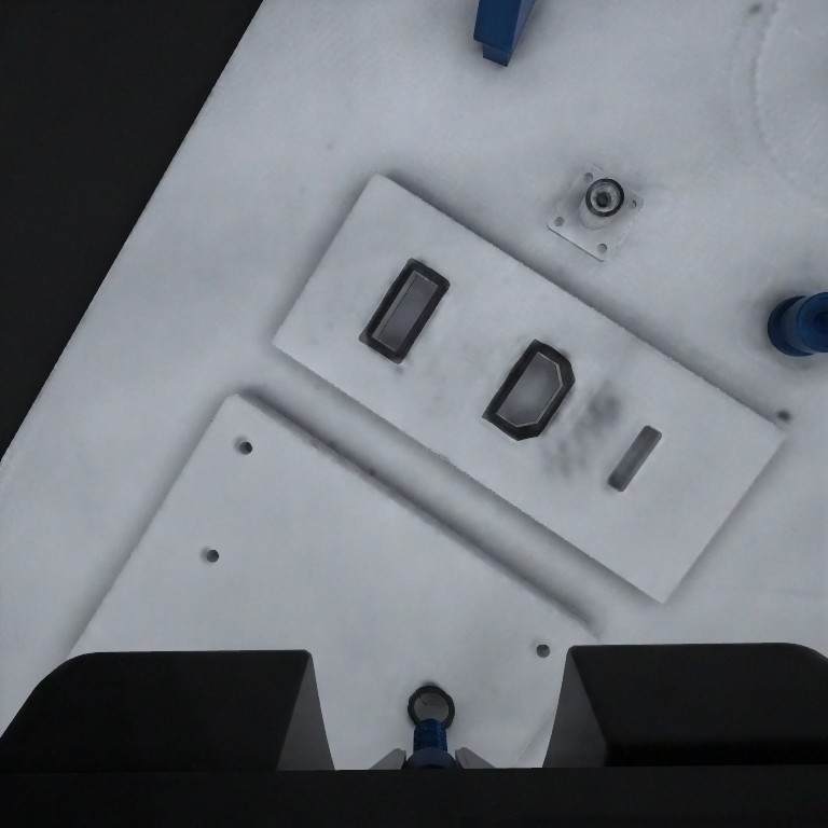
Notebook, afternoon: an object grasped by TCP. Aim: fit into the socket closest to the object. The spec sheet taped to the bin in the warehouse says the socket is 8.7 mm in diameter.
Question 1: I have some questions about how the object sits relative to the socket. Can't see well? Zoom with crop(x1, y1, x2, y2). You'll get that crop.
crop(350, 650, 510, 810)
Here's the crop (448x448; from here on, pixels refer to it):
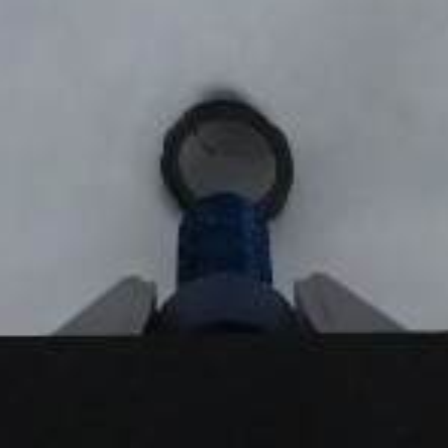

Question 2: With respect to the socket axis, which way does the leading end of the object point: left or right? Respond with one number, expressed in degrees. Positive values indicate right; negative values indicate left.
-5.4

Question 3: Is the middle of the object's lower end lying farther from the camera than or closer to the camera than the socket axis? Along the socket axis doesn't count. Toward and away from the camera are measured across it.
Farther

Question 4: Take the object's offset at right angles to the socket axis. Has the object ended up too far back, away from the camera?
Yes

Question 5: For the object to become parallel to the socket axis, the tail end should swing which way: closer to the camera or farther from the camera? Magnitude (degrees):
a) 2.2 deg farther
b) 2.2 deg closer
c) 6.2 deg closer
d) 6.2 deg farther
d

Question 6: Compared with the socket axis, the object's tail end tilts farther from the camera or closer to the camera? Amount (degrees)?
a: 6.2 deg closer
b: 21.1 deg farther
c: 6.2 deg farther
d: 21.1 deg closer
a
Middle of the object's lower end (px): [223, 235]
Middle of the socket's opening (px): [227, 167]
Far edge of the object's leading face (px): [215, 280]
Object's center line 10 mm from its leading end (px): [224, 289]
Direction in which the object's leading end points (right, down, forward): [0.01, 0.03, 1.00]
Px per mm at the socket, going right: 11.2
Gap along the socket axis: 2.3 mm
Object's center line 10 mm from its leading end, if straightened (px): [211, 299]
